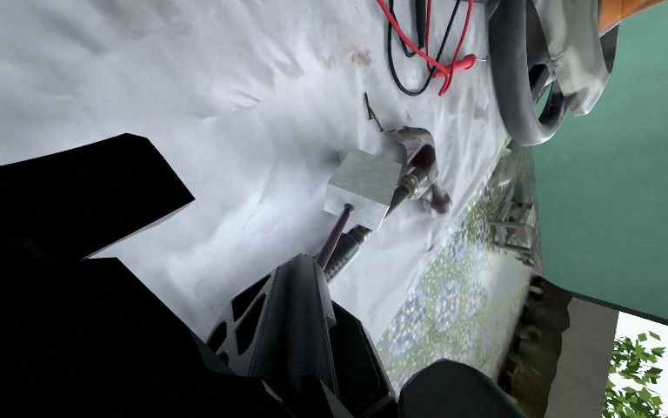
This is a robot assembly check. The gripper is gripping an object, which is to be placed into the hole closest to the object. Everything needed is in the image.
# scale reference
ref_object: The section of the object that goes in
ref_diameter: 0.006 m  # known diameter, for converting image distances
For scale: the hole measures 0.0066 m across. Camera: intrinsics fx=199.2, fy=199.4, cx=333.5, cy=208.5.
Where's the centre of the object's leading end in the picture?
(347, 208)

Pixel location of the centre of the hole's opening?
(348, 207)

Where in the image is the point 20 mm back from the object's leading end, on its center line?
(335, 233)

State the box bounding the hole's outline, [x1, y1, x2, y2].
[343, 203, 353, 211]

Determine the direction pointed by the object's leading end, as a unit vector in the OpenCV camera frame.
[0.39, -0.68, 0.62]

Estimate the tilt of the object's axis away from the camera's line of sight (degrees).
50.0

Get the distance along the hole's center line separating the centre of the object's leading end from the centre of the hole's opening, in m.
0.0011

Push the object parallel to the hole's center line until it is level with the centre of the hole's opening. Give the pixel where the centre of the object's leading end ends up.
(348, 207)
